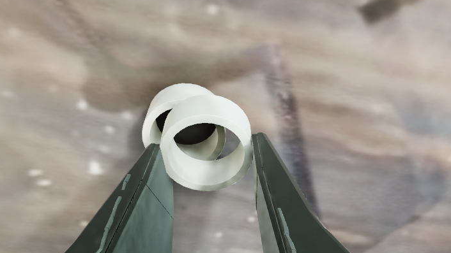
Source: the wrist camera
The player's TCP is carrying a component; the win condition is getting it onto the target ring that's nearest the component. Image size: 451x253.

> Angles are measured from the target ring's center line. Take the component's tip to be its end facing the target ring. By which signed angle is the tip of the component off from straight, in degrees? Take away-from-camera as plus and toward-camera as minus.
-3°
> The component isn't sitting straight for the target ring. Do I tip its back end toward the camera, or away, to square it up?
Toward
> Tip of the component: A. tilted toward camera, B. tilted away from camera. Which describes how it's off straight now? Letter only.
A
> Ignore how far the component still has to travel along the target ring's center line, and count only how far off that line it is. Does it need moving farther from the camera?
Yes.
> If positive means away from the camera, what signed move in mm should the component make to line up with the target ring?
+3.5 mm
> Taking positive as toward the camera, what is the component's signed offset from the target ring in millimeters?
+3.5 mm
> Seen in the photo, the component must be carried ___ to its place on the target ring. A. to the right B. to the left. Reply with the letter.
B
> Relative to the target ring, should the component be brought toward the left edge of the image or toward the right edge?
It should be brought toward the left edge.
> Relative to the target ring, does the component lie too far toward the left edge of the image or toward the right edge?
It lies too far toward the right edge.
